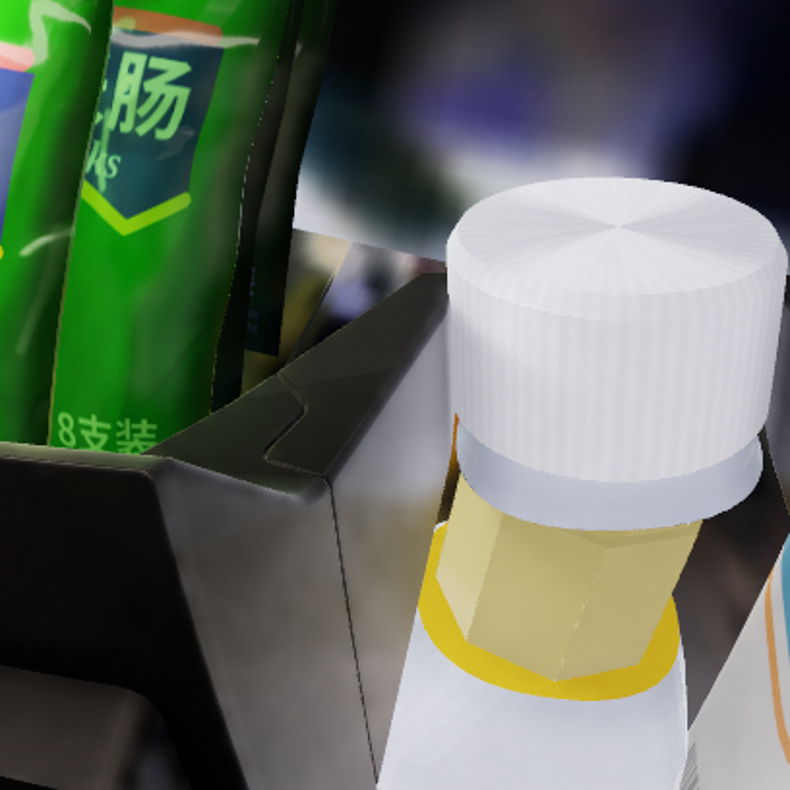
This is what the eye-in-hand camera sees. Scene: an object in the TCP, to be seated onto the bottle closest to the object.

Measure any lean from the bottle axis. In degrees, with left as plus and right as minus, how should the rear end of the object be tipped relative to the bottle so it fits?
-12°
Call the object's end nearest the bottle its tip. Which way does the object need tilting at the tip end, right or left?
Left
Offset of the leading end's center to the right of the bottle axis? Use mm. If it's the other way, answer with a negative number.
0.3
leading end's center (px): [608, 434]
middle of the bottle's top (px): [596, 463]
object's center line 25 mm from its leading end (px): [617, 238]
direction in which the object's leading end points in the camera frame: [0.01, 0.93, 0.36]
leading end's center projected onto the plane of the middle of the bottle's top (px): [598, 463]
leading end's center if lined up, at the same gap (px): [605, 434]
